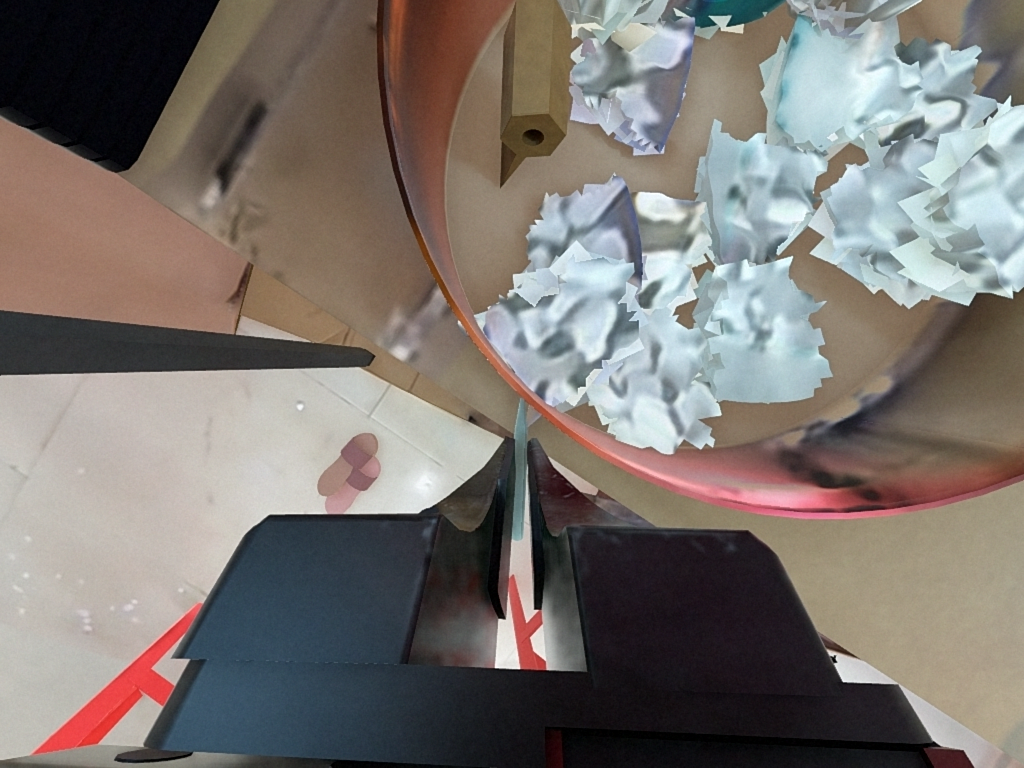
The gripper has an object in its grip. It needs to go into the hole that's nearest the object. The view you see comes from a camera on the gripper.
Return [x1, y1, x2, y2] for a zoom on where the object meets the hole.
[240, 10, 800, 570]
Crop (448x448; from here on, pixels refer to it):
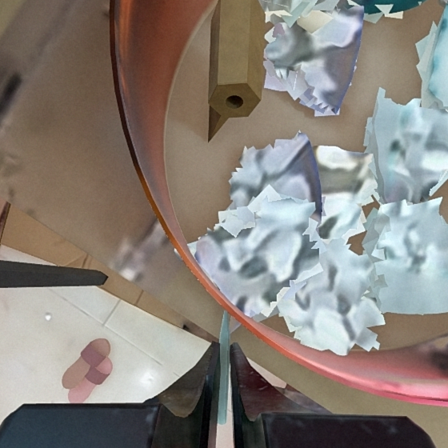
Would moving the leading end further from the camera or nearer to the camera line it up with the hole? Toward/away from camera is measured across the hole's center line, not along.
nearer
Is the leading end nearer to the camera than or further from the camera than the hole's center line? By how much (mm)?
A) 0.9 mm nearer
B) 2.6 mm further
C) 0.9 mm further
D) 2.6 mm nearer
B
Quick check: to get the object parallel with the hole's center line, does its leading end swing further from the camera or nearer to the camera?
further
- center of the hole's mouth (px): (234, 102)
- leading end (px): (225, 310)
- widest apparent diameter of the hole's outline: 18 px
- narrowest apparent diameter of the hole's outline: 13 px
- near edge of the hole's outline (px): (234, 95)
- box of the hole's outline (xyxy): [225, 95, 243, 108]
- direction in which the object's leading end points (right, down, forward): [0.03, -0.95, -0.32]
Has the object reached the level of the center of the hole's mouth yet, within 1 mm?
no
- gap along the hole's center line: 109.1 mm
